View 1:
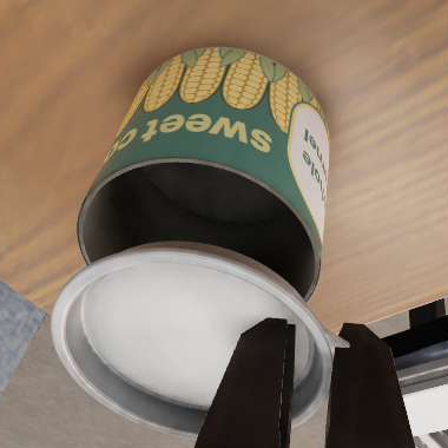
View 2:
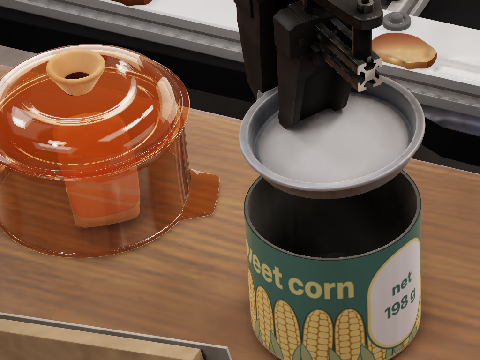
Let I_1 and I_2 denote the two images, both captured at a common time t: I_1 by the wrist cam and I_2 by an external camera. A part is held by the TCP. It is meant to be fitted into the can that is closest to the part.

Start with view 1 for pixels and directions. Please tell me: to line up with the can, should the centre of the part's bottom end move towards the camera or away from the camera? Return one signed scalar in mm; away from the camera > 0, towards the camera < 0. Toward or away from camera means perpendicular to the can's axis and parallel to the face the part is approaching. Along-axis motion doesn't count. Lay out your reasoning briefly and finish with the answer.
View 1: leading end at (199,335), can at (198,258)
View 2: leading end at (333,145), can at (332,204)
Let g be the gap along the axis, d the offset away from view 1's camera, and s the offset to the right in view 1
s ≈ 5.0 mm
In view 1 it looks 18.1 mm out along the axis: 0.73 g + 0.68 d - 0.01 s = 18.1
In view 2 it looks 1.0 mm across the axis (right is positive): 0.97 d - 0.26 s = 1.0
Solving: g = 22.7 mm, d = 2.4 mm
Answer: -2.4

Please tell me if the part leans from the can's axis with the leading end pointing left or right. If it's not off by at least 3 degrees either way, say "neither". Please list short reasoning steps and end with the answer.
Leading end at (199,335)
10 mm back along its center line: (190,367)
If it were straight, that would be at (191,369)
The difference has a component of 1.4 px left
At about 4.31 px/mm, that's 1.4 / 4.31 = 0.3 mm
Its tail end leans asin(0.3 / 10) = 2° that way, so its leading end points right
Answer: neither

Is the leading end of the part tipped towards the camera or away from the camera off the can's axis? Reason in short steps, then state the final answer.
If it were straight, the part would be seen about 54° from end-on
It's seen about 50° from end-on
Its tail end leans 54 - 50 = 4° towards the camera, so its leading end points away from the camera
Answer: away

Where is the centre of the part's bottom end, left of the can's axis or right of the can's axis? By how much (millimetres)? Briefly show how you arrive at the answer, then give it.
Leading end at (199,335), can at (198,258)
Gap along the axis ≈ 22.6 mm
Pushed straight in, it lands at (215,268)
Its miss has a component of 18.8 px right
Scale that way ≈ 3.75 px/mm
Offset = 18.8 / 3.75 = 5.0 mm
Answer: 5.0 mm right
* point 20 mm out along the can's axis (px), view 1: (183,316)
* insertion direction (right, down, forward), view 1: [0.11, -0.74, 0.67]
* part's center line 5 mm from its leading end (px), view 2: (332,134)
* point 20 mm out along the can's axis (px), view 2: (331,160)
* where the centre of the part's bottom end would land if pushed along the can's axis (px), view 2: (335,194)
